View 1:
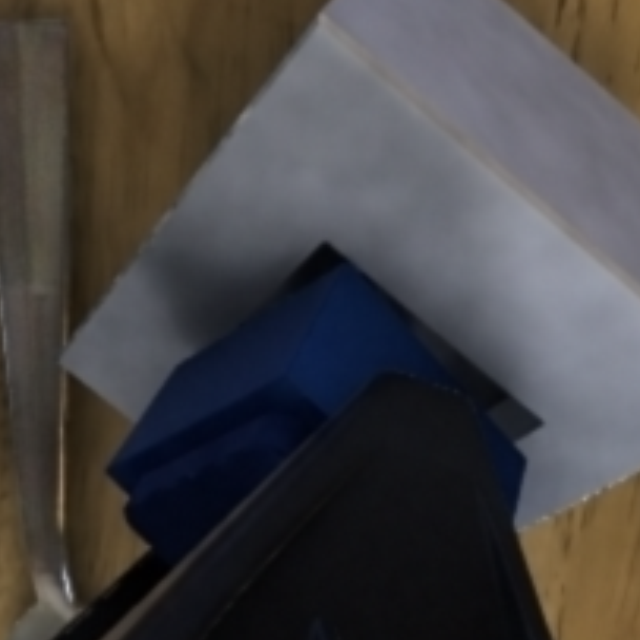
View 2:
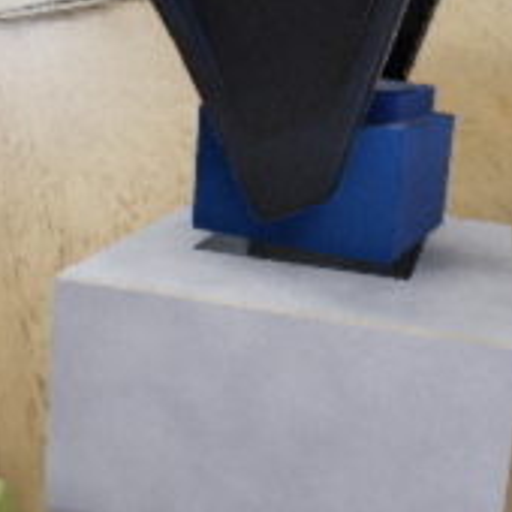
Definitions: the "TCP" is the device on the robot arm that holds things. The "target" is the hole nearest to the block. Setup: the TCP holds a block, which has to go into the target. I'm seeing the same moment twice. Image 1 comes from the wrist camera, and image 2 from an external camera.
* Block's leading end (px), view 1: (341, 409)
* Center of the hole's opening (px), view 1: (351, 398)
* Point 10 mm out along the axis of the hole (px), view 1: (325, 455)
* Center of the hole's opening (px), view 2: (320, 239)
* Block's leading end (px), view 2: (324, 225)
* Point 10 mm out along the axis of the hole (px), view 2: (325, 179)
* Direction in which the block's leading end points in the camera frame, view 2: [-0.08, 0.98, 0.18]
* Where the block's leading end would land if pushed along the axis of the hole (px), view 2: (323, 239)
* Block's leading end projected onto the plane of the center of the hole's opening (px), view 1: (347, 397)

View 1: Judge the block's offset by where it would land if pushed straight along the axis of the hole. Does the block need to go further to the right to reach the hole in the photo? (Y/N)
Y

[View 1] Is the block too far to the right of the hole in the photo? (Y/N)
N

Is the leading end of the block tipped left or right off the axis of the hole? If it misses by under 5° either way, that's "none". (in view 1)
none

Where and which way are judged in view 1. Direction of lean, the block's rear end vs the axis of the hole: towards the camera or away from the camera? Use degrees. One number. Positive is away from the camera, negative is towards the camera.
0

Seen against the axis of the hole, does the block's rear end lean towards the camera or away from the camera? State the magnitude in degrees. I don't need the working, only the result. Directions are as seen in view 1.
0°

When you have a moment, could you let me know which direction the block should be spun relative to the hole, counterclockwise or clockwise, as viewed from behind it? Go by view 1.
Counterclockwise

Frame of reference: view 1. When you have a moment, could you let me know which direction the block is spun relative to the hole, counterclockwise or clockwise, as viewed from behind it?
Clockwise
